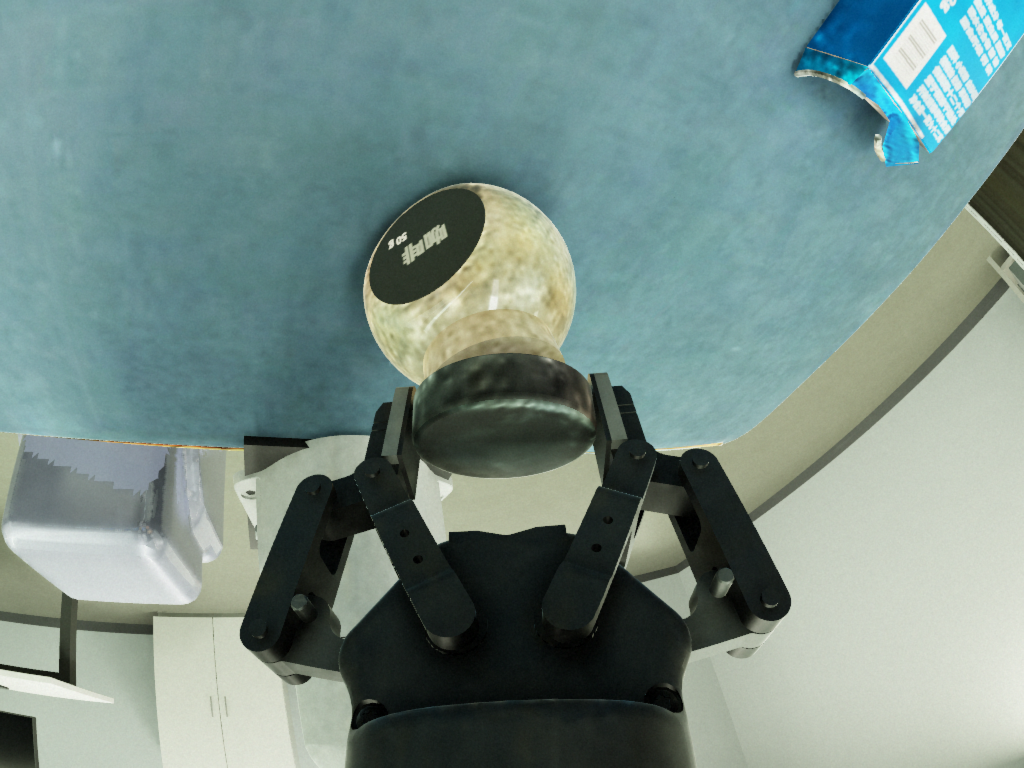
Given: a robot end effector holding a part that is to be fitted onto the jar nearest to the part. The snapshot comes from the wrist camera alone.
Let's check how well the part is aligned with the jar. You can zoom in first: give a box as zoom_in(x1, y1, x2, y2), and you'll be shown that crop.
zoom_in(420, 240, 670, 490)
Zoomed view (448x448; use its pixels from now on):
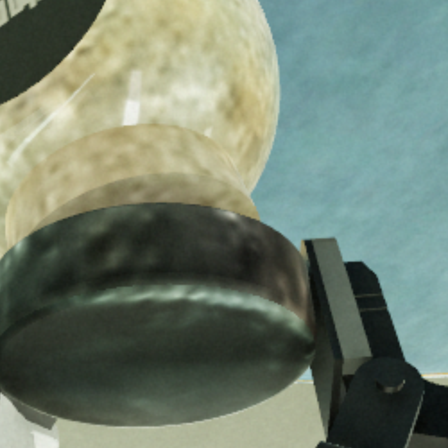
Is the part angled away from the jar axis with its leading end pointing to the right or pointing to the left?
Right
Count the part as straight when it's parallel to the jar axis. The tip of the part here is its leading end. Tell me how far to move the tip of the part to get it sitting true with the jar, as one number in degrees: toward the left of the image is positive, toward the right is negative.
11.4°
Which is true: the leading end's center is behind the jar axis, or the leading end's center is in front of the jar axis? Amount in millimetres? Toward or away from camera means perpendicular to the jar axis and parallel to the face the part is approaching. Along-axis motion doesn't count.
2.1 mm in front
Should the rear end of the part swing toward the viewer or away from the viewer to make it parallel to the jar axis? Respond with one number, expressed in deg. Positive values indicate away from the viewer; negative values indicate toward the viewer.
-3.1
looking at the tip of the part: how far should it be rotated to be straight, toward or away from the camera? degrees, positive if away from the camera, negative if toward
+3.1°
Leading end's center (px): (148, 294)
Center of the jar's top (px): (138, 261)
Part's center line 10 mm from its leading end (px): (151, 338)
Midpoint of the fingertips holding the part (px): (148, 288)
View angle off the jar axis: 54.4°
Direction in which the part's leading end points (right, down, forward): [-0.06, -0.85, 0.53]
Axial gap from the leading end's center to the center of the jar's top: 10.0 mm
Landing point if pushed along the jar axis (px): (137, 256)
